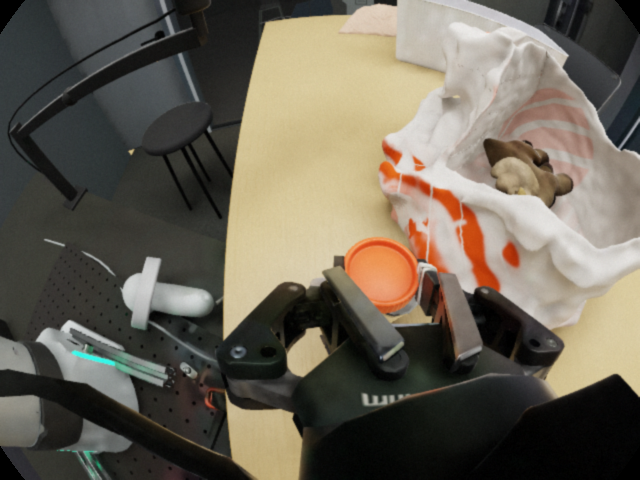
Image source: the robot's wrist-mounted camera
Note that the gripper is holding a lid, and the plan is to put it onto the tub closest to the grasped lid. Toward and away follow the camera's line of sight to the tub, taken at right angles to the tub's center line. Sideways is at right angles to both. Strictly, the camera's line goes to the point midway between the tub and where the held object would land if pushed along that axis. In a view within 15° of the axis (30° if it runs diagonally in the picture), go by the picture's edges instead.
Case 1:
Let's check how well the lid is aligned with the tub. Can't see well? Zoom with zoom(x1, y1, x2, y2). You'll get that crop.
zoom(290, 170, 460, 340)
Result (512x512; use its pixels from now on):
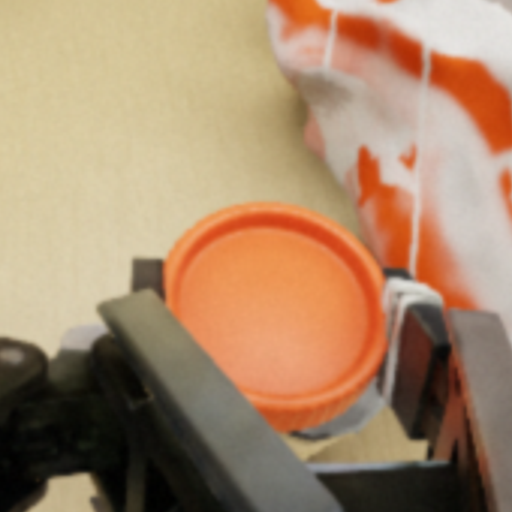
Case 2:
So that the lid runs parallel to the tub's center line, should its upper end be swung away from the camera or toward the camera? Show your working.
If it were straight, the lid would be seen about 23° from end-on
It's seen about 30° from end-on
Its upper end leans 30 - 23 = 7° away from the camera, so its lower end points toward the camera
Answer: toward
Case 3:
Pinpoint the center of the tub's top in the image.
(312, 348)
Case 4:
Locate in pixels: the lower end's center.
(269, 321)
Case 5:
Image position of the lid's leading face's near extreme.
(215, 417)
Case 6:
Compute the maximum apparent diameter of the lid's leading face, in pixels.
235
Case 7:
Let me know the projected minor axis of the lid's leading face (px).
205
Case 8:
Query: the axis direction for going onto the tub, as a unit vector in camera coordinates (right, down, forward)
[0.05, 0.49, 0.87]
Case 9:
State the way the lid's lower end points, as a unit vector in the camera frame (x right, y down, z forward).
[0.01, 0.59, 0.81]
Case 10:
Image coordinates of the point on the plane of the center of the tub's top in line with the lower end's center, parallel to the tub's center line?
(258, 348)
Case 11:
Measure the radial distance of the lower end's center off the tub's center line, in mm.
13.3
